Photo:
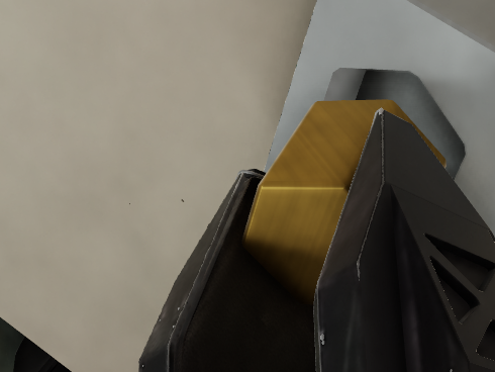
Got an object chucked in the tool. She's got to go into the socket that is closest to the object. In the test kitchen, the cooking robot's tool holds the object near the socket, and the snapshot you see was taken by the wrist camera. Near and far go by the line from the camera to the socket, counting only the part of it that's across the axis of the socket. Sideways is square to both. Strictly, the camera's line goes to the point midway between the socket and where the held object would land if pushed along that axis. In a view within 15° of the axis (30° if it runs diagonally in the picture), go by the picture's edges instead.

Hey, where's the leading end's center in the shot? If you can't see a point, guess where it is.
[370, 158]

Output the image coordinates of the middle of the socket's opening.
[386, 142]

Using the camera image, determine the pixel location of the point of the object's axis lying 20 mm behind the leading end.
[320, 249]

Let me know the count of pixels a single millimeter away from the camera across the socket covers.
5.4

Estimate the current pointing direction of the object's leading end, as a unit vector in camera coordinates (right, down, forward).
[0.26, -0.57, 0.78]

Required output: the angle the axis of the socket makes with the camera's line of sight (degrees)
39°

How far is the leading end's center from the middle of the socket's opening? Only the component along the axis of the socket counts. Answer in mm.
4.8 mm

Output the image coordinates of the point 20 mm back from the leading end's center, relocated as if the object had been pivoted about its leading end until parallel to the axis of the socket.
[289, 225]

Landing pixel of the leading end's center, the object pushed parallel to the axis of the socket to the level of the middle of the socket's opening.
[387, 144]

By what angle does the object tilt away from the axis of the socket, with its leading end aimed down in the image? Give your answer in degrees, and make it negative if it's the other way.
-14

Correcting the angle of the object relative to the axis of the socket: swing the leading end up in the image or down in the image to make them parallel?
Down

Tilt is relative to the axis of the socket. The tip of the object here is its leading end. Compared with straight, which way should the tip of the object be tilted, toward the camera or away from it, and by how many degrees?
Toward the camera, 2°

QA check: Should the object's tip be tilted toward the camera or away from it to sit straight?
The tip should be tilted 2° toward the camera.
